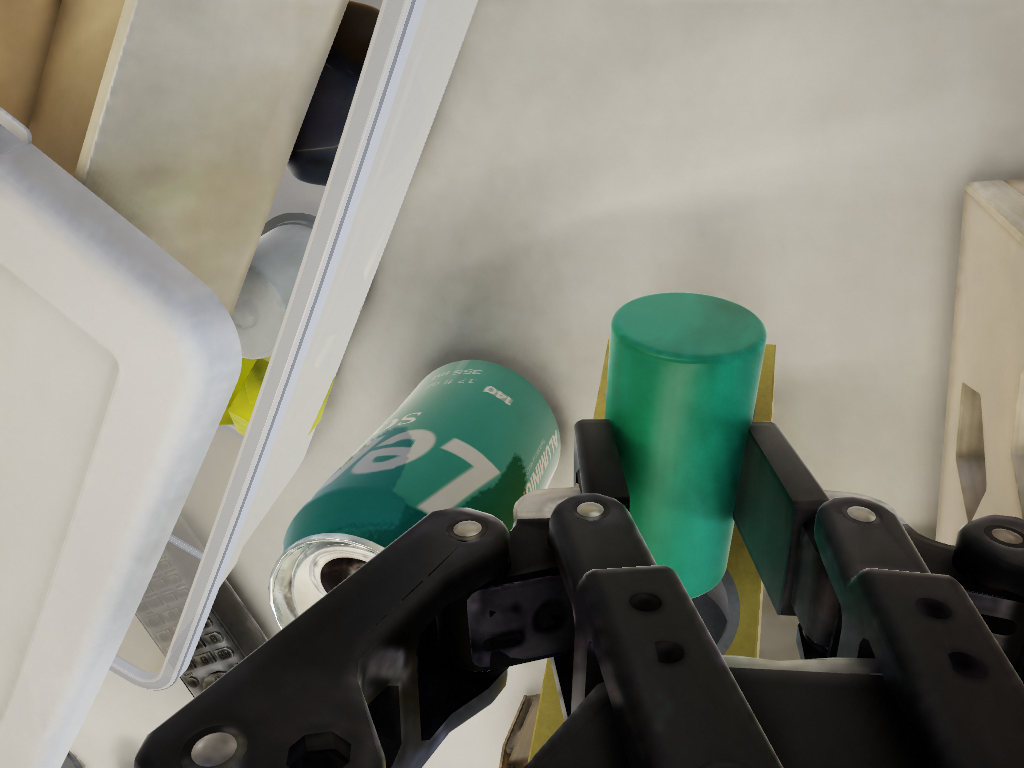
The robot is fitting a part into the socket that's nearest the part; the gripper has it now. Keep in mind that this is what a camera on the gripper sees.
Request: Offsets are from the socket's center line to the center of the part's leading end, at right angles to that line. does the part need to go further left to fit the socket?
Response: yes

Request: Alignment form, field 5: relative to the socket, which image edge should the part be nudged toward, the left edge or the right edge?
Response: Left edge

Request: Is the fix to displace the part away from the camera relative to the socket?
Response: No

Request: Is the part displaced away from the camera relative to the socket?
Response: Yes

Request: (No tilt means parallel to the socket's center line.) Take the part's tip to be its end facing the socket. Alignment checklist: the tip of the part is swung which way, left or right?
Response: left

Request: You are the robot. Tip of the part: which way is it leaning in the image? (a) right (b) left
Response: b

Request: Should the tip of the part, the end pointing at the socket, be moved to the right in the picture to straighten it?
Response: Yes

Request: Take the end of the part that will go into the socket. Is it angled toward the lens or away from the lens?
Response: Toward the lens
